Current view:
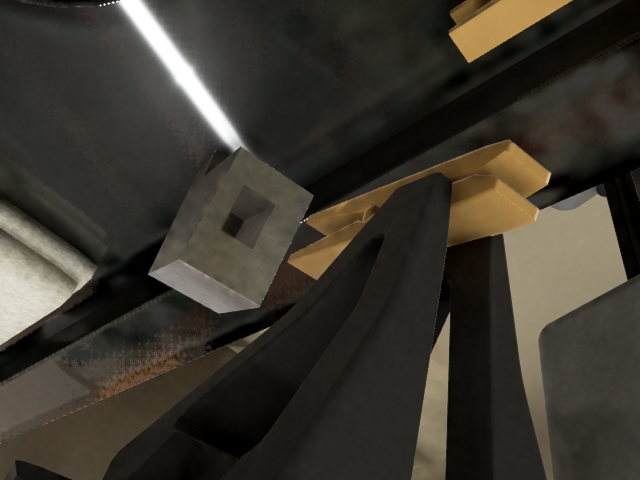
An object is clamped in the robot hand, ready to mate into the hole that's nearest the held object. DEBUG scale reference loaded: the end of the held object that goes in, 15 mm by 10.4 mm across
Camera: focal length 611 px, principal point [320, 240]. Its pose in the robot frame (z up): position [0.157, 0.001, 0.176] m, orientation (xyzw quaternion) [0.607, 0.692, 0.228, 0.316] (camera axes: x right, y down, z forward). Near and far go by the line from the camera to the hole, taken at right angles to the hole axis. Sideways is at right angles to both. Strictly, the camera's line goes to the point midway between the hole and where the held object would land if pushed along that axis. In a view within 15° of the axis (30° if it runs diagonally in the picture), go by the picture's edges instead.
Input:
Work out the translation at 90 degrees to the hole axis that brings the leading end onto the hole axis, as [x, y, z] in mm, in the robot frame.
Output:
[-10.3, -13.2, -3.3]
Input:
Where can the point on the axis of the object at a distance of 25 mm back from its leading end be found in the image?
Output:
[359, 233]
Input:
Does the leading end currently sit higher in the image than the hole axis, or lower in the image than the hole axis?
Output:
lower
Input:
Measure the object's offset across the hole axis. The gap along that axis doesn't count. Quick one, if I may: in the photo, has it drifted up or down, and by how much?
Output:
Down, 15 mm
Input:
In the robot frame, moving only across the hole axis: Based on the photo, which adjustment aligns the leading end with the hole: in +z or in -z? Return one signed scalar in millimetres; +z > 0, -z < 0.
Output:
-3
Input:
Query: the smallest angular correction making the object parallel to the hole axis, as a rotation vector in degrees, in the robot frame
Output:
[0, 0, 0]
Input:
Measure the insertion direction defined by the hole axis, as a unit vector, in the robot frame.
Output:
[0.76, -0.49, -0.43]
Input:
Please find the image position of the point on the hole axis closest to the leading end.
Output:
[269, 205]
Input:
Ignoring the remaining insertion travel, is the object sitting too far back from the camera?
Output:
Yes.
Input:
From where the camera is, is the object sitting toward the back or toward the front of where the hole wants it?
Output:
back
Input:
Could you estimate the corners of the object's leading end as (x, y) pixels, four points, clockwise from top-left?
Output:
[309, 215], [338, 234], [317, 280], [287, 262]
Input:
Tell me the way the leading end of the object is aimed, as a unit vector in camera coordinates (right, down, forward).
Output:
[-0.45, 0.15, 0.88]
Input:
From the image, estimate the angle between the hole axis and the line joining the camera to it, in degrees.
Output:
24
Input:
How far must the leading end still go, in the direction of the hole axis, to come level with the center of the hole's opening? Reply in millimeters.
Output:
16 mm
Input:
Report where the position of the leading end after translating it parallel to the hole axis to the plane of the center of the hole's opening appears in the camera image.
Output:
[289, 255]
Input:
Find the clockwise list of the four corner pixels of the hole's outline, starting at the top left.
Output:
[244, 184], [275, 204], [252, 249], [220, 229]
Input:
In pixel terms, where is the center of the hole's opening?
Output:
[248, 216]
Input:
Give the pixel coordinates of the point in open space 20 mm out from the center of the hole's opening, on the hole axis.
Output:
[275, 202]
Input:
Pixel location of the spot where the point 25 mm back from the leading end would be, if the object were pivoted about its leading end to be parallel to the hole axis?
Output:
[359, 233]
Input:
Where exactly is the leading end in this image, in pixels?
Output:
[313, 248]
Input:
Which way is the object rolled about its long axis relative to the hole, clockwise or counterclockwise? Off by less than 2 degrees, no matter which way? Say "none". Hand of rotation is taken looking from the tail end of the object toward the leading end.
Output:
none
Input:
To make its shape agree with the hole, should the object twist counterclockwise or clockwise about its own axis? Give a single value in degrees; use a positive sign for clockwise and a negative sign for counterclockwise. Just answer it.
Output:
0
